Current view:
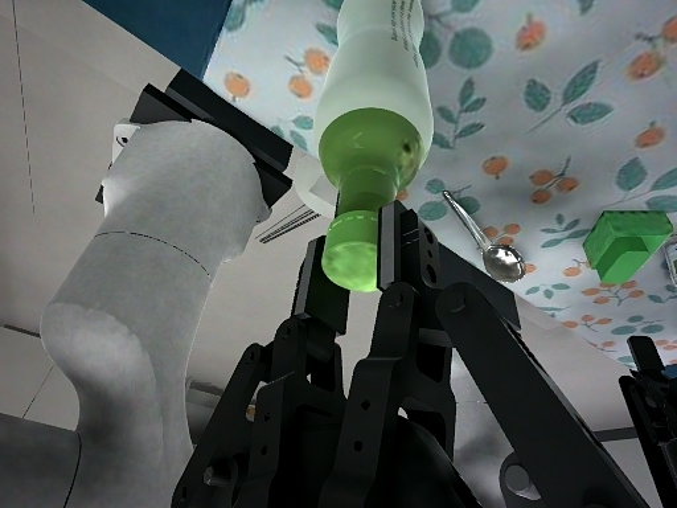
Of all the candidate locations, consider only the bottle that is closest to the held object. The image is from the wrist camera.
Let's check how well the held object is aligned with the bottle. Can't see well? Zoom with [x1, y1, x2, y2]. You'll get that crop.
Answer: [300, 170, 440, 310]
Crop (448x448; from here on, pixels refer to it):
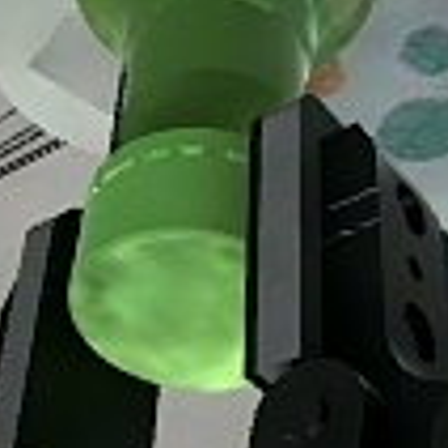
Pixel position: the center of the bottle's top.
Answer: [211, 138]
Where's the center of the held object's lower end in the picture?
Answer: [204, 216]
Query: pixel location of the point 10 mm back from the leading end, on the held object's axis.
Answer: [196, 276]
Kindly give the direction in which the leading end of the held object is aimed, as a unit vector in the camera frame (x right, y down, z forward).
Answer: [0.14, -0.75, 0.65]
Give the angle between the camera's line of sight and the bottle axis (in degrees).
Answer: 45.7
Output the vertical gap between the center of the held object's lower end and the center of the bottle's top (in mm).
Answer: 15.7
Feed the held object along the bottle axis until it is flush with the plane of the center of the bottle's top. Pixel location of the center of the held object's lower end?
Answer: [212, 127]
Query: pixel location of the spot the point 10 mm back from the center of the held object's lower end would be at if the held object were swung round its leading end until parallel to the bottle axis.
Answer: [199, 279]
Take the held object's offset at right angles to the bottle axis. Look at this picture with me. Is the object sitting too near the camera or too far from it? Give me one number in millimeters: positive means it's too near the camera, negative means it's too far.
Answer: +2.0 mm
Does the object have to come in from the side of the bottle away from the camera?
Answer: No
